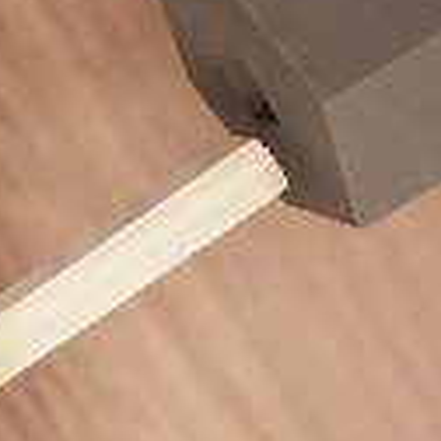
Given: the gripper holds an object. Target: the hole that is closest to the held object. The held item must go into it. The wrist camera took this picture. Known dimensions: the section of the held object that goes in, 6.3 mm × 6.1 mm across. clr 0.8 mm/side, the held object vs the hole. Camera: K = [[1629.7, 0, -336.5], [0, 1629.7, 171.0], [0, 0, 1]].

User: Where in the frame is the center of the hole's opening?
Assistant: (247,90)
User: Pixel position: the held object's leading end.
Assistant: (262,158)
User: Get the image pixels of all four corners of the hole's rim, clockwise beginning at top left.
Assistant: (215,56), (243,59), (280,125), (251,119)
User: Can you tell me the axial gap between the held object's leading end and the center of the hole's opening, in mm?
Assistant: 2.8 mm
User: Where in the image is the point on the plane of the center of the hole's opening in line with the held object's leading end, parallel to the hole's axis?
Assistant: (286,143)
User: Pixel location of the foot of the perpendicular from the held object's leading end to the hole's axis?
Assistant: (224,104)
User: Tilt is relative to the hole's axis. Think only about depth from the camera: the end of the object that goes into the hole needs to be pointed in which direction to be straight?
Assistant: Toward the camera
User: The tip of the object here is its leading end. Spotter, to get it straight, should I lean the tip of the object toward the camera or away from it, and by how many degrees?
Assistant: Toward the camera, 6°
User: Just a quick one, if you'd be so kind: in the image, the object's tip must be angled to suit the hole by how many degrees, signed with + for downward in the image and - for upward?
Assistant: +3°
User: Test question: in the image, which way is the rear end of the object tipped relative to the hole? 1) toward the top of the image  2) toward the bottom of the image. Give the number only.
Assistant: 2
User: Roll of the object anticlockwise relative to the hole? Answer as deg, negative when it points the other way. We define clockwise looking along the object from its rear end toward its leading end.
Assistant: 0
